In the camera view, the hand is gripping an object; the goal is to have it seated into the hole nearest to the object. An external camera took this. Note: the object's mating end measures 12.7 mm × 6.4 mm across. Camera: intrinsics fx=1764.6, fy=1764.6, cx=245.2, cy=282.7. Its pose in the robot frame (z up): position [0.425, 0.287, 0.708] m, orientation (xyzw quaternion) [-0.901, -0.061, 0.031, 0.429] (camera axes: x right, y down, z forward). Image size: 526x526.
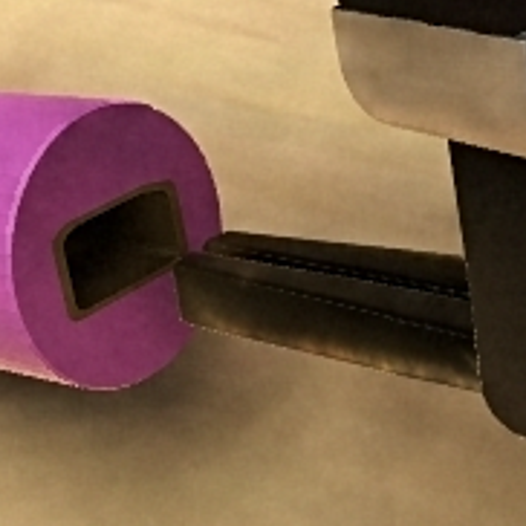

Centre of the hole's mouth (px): (122, 246)
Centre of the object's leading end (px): (198, 273)
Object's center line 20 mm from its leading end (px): (362, 300)
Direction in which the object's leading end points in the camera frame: [-0.73, -0.12, 0.67]
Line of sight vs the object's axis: 46.6°
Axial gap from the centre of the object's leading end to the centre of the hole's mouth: 9 mm
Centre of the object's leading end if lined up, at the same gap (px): (186, 255)
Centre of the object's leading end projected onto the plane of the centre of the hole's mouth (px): (134, 263)

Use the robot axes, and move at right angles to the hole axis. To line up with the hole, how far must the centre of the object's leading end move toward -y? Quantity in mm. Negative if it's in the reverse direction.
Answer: 0

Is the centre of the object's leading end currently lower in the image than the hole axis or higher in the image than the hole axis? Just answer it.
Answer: Lower

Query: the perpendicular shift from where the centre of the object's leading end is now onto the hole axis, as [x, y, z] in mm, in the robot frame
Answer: [-1.1, -0.2, 2.2]

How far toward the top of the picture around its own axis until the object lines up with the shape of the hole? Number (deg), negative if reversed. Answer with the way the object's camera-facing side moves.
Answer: -2.2

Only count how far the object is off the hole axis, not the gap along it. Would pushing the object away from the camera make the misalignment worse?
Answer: Yes

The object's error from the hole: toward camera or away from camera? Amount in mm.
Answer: Away from camera, 2 mm.

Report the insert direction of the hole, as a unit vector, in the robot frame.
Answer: [-0.81, 0.49, -0.34]

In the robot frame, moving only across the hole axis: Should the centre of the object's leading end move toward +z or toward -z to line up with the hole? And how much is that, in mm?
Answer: 2 mm +z

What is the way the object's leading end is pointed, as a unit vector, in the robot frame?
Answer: [-0.81, 0.49, -0.32]
